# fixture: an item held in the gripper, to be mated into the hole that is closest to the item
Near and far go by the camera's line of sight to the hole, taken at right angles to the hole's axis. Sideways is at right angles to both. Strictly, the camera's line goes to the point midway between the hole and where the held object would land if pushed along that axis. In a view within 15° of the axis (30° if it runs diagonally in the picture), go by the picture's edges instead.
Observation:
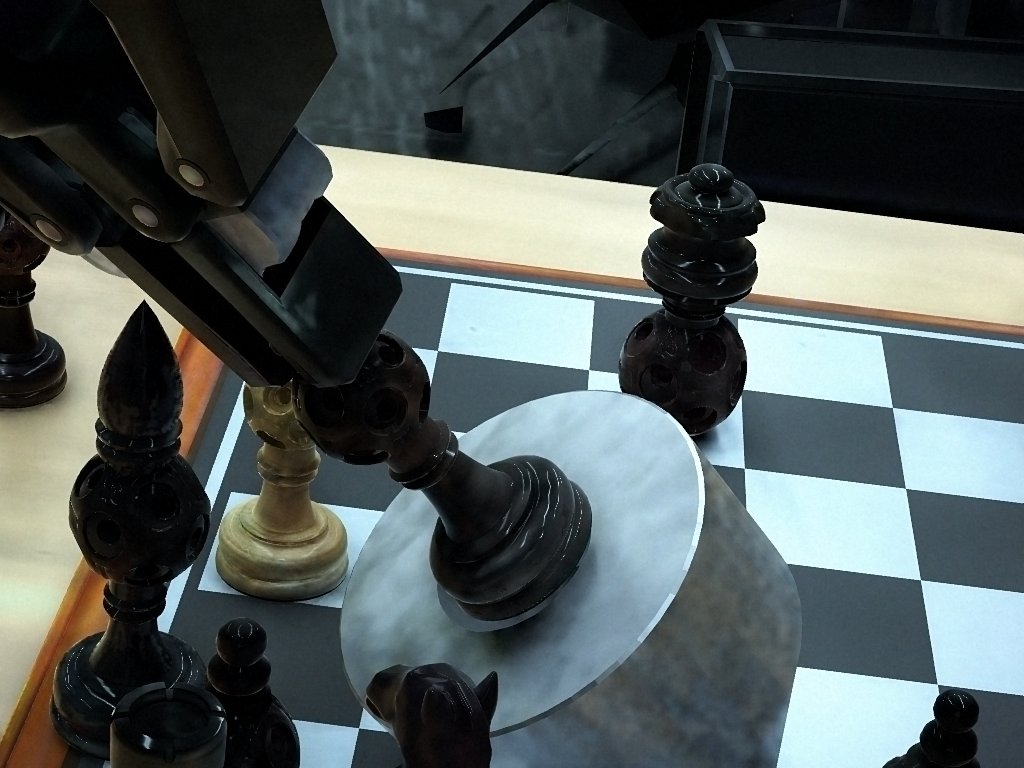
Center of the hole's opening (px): (513,555)
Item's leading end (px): (525,552)
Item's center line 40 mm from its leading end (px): (379,410)
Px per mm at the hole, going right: 5.8
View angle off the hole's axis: 49.3°
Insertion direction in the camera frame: [0.51, 0.61, 0.61]

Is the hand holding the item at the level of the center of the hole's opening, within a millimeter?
No
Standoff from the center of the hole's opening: 5 mm
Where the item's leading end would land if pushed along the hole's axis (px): (541,570)

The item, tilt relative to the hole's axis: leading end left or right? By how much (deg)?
Right, 3.1°

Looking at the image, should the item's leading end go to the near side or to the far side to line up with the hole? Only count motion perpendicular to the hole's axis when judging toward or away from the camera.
Far side

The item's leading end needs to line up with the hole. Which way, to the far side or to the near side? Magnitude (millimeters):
Far side, 8 mm

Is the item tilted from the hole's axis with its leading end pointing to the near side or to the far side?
Near side

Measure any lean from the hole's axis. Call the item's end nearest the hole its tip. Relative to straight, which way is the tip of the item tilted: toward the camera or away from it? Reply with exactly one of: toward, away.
toward
